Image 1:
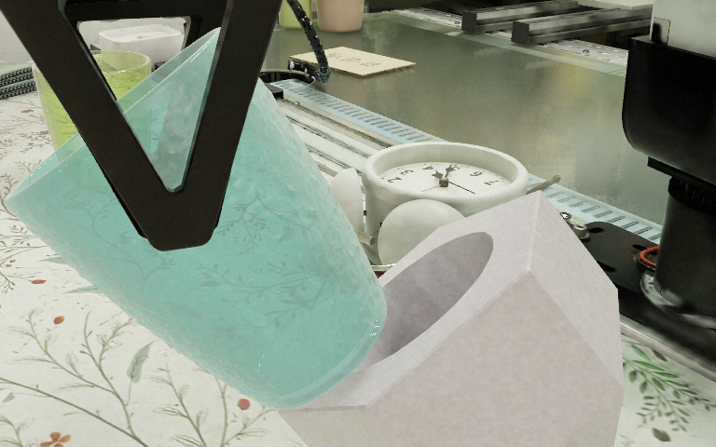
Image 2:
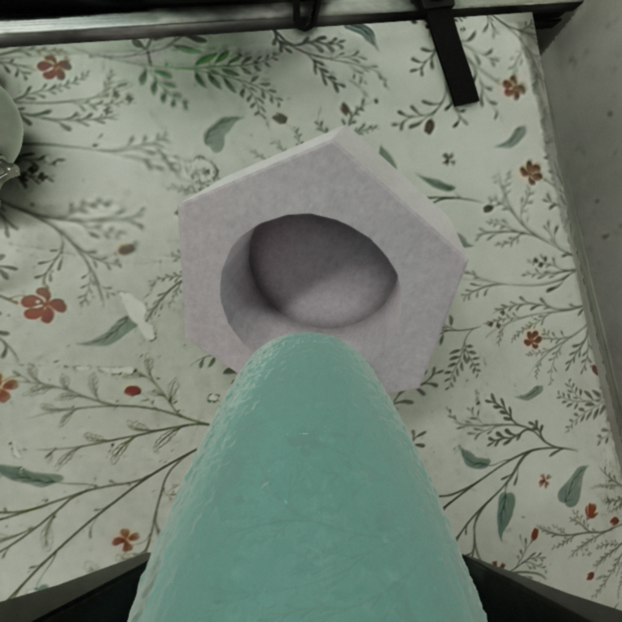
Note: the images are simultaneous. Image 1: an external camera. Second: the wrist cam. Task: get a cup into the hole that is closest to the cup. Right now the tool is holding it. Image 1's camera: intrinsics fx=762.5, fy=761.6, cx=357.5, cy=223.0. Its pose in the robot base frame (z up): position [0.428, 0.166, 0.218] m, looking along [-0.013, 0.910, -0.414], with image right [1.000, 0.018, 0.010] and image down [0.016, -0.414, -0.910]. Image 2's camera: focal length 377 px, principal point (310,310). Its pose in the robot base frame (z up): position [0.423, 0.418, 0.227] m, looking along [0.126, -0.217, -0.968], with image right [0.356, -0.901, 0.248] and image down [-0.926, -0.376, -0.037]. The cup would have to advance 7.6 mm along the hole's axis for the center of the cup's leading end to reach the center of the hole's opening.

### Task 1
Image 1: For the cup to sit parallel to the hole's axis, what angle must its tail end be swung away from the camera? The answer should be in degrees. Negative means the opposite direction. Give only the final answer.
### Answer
10
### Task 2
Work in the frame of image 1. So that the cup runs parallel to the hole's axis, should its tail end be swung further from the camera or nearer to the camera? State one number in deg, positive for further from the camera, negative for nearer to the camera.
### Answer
10
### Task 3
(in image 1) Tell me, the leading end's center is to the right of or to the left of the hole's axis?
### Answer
left
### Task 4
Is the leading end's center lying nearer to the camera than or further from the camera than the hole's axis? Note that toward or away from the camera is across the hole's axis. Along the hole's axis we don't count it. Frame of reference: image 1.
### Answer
nearer
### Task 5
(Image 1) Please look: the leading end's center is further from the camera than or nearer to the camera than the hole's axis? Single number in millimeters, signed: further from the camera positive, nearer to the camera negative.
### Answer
-3.8
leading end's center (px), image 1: (323,348)
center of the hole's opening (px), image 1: (409,299)
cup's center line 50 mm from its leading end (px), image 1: (225,237)
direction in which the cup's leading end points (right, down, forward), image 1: [0.58, 0.74, 0.35]
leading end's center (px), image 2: (306,383)
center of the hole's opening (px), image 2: (307,304)
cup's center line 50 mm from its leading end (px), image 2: (306,500)
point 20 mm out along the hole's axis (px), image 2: (297,334)
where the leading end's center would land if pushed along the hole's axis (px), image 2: (310,371)
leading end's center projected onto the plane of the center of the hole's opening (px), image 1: (338,365)
